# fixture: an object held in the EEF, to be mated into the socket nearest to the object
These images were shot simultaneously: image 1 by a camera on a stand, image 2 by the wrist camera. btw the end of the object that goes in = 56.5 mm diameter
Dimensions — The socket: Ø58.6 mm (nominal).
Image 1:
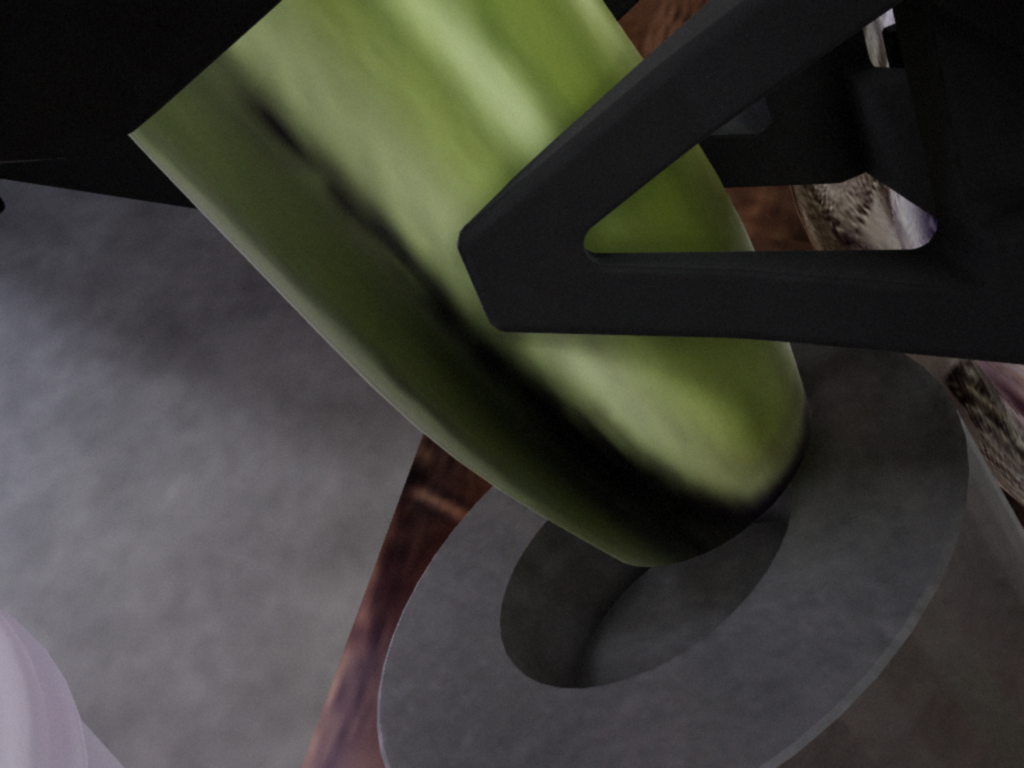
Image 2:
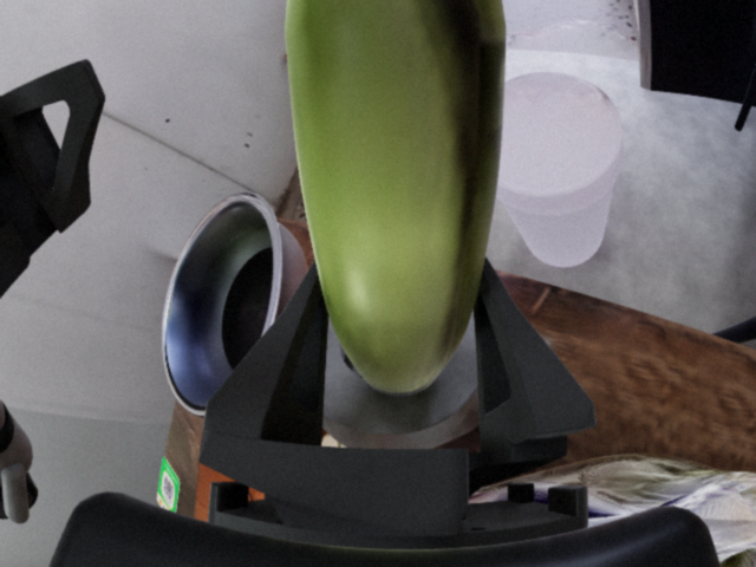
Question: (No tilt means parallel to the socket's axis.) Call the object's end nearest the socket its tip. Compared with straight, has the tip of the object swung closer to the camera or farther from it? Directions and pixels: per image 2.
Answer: closer
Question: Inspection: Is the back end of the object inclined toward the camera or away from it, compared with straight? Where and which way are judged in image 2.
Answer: The back end is inclined 3° away from the camera.
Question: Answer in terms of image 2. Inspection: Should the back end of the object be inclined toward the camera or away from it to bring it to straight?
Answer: The back end should be inclined 3° toward the camera.
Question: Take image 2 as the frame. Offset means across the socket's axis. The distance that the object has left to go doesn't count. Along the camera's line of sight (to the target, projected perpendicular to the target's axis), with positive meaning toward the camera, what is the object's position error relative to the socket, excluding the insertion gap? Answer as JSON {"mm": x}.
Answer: {"mm": 17}
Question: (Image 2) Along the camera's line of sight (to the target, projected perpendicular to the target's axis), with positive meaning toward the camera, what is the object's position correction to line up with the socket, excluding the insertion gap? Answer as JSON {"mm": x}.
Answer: {"mm": -17}
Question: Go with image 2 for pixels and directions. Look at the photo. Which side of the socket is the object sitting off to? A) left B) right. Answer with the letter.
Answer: B
